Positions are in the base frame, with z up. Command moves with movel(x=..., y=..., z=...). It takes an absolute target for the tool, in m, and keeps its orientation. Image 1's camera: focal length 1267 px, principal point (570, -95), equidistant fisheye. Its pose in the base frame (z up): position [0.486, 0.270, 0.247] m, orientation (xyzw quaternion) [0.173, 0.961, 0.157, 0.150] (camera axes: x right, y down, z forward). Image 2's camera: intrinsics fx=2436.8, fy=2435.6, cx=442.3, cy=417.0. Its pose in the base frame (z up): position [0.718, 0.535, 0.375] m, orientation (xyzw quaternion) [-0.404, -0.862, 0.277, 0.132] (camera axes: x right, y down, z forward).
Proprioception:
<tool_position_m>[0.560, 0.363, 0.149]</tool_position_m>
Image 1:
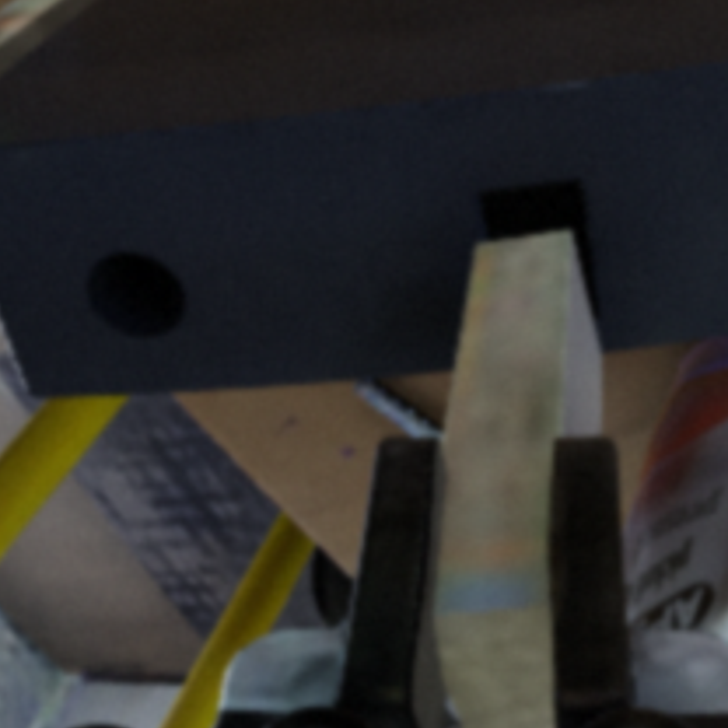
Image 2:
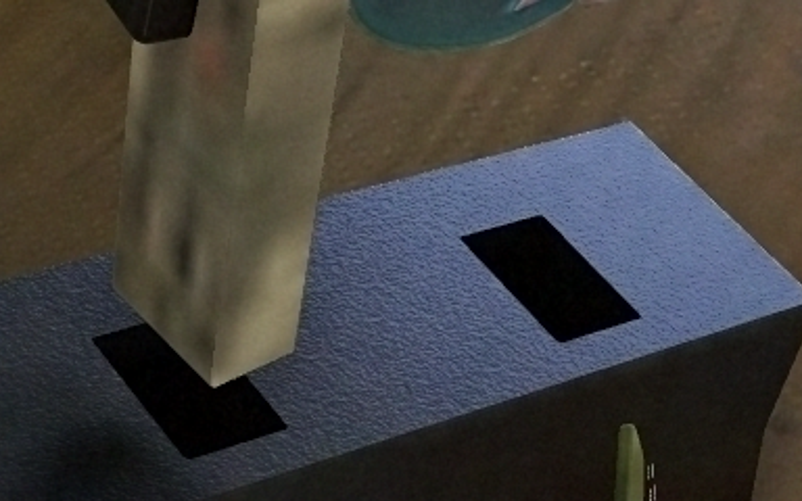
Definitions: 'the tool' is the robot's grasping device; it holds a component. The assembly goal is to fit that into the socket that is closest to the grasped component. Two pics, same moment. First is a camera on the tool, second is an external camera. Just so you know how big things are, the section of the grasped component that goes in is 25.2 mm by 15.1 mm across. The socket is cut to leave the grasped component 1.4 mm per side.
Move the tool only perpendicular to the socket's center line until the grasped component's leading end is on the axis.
movel(x=0.560, y=0.363, z=0.149)
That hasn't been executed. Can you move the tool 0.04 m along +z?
movel(x=0.560, y=0.363, z=0.189)
